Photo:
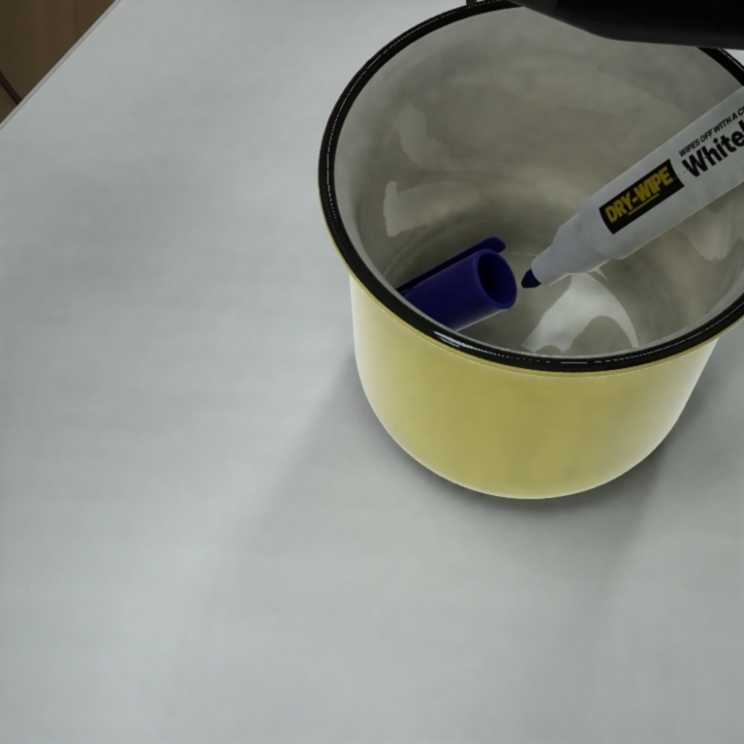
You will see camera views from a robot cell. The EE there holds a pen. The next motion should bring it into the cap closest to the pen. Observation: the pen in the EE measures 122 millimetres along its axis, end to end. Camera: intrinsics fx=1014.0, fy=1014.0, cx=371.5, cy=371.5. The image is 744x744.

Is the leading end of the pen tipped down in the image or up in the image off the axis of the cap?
Down
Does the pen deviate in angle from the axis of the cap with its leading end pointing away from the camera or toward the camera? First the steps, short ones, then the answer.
If it were straight, the pen would be seen about 57° from end-on
It's seen about 49° from end-on
Its tail end leans 57 - 49 = 8° toward the camera, so its leading end points away from the camera
Final answer: Away
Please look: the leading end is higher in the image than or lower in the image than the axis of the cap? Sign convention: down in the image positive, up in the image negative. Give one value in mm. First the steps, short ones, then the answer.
Leading end at (522, 285), cap at (496, 278)
Gap along the axis ≈ 5.4 mm
Pushed straight in, it lands at (505, 293)
Its miss has a component of 17.7 px down in the image
Scale that way ≈ 4.13 px/mm
Offset = 17.7 / 4.13 = 4.3 mm
Final answer: +4.3
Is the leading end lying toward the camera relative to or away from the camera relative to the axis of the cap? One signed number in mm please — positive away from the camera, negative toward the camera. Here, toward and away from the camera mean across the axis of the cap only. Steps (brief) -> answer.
Leading end at (522, 285), cap at (496, 278)
Gap along the axis ≈ 5.4 mm
Pushed straight in, it lands at (505, 293)
Its miss has a component of 2.1 px away from the camera
Scale that way ≈ 2.37 px/mm
Offset = 2.1 / 2.37 = 0.9 mm
Final answer: +0.9
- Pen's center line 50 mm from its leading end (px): (680, 177)
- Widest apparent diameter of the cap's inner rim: 55 px
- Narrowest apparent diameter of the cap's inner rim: 31 px
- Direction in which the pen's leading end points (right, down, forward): [-0.52, 0.37, 0.77]
